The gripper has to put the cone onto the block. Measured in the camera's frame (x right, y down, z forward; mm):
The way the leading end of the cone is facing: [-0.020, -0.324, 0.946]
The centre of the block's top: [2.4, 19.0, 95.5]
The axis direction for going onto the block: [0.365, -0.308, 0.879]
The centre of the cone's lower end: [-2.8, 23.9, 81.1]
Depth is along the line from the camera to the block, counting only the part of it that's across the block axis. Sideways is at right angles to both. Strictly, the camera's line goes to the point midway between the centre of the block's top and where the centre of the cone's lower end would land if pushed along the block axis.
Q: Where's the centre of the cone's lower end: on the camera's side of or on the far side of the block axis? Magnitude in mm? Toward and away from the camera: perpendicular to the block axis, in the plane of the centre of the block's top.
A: 0.5 mm to the camera's side
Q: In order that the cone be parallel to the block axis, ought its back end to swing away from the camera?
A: Yes
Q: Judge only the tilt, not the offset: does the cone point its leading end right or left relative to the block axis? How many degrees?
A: 19° left
